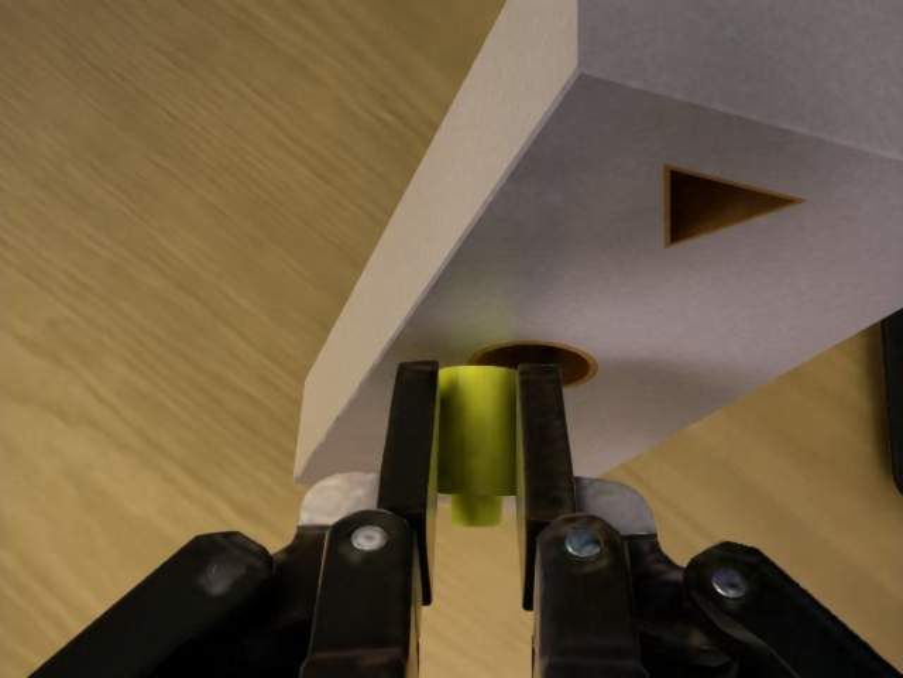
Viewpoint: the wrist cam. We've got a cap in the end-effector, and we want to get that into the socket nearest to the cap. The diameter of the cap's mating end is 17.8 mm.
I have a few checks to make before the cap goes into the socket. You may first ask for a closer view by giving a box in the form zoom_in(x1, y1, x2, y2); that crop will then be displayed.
zoom_in(230, 250, 620, 640)
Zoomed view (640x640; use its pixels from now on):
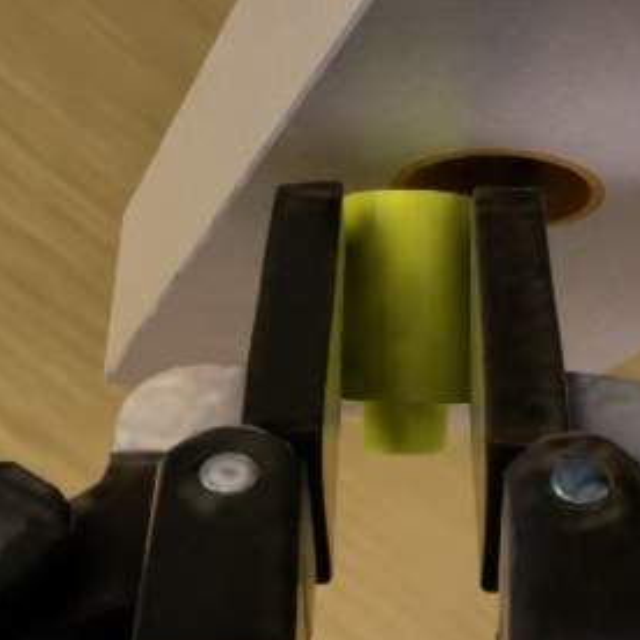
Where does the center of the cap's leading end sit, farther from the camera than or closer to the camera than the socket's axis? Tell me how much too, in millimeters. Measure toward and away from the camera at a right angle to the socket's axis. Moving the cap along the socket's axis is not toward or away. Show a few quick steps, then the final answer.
Leading end at (410, 199), socket at (497, 193)
Gap along the axis ≈ 4.3 mm
Pushed straight in, it lands at (411, 164)
Its miss has a component of 25.7 px closer to the camera
Scale that way ≈ 3.44 px/mm
Offset = 25.7 / 3.44 = 7.5 mm
Final answer: 7.5 mm closer
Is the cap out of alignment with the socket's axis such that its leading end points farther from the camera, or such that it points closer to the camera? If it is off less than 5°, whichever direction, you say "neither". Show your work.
If it were straight, the cap would be seen about 68° from end-on
It's seen about 82° from end-on
Its tail end leans 82 - 68 = 14° farther from the camera, so its leading end points closer to the camera
Final answer: closer
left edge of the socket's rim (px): (403, 189)
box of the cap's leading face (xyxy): [343, 189, 476, 208]
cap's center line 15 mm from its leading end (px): (407, 334)
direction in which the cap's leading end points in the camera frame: [0.02, -0.98, 0.17]
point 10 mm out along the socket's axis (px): (495, 274)
